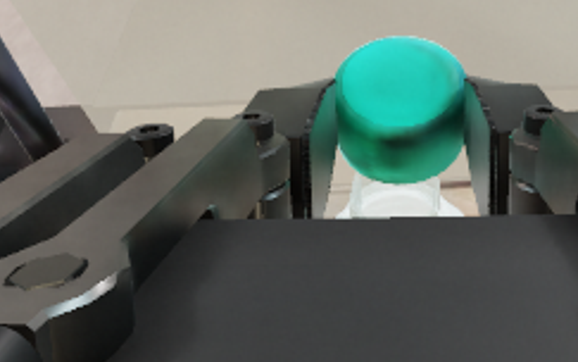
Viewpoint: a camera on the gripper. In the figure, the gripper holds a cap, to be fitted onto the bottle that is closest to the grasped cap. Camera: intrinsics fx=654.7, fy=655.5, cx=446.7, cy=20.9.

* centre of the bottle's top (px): (395, 192)
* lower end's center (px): (401, 129)
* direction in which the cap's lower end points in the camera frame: [-0.04, 0.73, 0.68]
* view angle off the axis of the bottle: 34 deg
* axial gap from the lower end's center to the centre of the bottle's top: 29.4 mm
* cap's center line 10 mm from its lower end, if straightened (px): (400, 101)
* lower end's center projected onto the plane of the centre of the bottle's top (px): (403, 200)
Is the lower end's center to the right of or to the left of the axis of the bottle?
right
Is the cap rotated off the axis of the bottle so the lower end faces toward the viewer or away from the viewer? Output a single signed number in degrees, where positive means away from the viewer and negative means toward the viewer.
2
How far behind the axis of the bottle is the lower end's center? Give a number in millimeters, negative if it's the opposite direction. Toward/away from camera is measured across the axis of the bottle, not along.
-2.8
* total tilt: 2 deg
